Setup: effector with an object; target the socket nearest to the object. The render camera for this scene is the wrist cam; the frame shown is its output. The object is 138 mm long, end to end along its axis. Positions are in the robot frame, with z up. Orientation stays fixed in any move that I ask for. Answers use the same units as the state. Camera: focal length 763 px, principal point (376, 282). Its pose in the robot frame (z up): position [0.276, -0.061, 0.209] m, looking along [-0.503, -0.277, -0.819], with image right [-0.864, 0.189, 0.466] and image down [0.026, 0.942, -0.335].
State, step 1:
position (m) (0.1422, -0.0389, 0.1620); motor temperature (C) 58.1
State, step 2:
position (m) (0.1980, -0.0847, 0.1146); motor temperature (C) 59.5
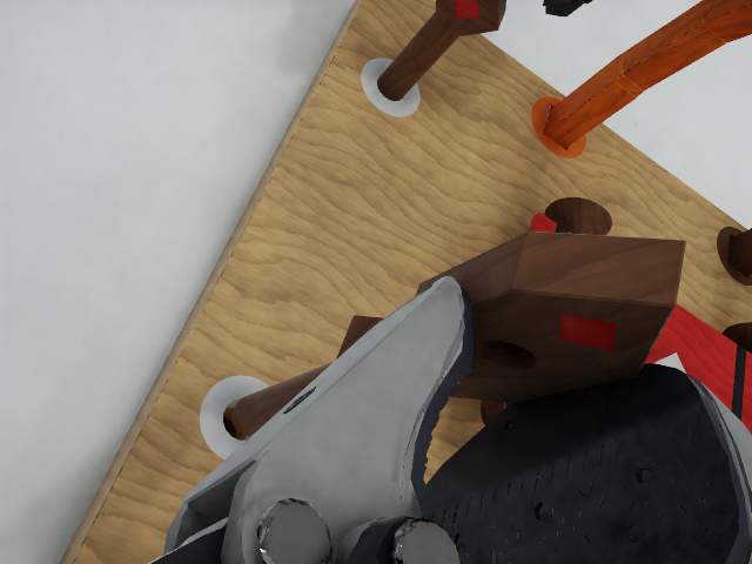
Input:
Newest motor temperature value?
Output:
59.5 C

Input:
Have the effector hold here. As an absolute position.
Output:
(0.1980, -0.0847, 0.1146)

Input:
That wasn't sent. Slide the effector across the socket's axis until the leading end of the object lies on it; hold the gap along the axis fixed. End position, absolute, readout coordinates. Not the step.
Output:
(0.1984, -0.0847, 0.1146)
